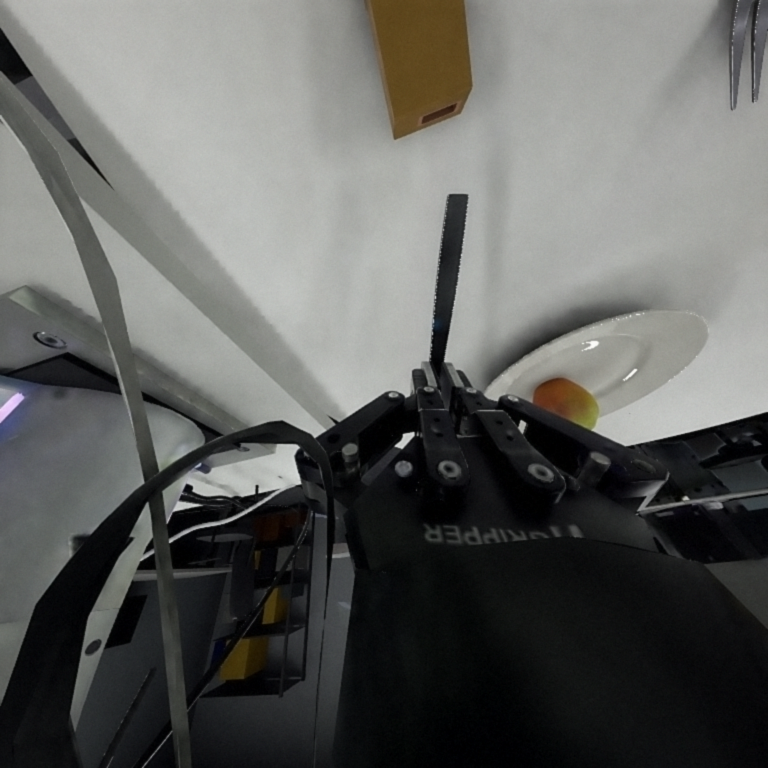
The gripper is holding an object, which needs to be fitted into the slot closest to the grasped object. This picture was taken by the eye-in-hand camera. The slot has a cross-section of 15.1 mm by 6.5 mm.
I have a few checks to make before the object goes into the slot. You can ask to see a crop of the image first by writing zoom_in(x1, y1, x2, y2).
zoom_in(260, 20, 570, 330)
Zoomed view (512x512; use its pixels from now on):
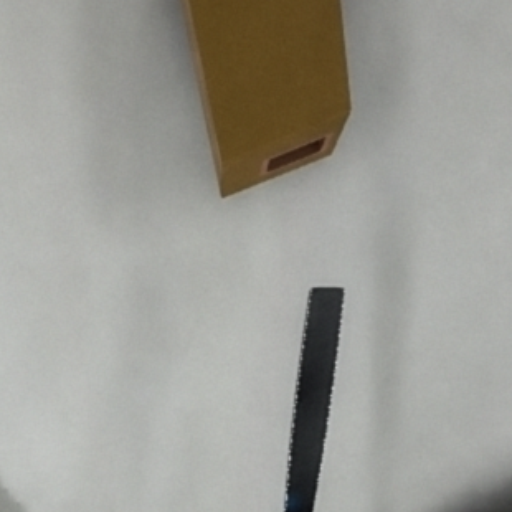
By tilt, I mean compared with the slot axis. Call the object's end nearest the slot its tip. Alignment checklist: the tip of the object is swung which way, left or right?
right
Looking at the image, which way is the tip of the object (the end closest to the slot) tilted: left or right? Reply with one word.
right
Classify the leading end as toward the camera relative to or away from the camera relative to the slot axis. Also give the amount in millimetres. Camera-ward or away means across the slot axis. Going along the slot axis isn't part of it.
0 mm
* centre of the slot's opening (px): [295, 155]
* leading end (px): [327, 288]
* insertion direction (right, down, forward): [-0.28, -0.87, -0.40]
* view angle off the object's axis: 81°
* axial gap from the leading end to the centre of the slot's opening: 31 mm
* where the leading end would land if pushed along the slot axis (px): [308, 148]
